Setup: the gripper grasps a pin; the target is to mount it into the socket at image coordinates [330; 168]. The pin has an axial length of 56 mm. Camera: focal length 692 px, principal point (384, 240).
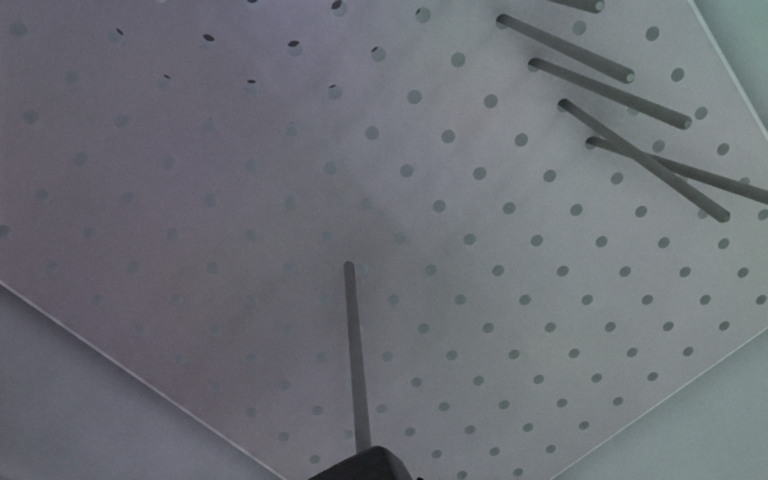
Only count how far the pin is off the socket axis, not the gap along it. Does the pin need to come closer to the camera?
Yes.
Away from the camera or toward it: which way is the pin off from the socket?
away
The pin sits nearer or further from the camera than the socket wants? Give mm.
Further, 9 mm.
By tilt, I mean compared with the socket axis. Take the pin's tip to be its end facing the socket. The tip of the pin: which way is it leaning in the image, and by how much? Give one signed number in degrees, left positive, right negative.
-4.6°
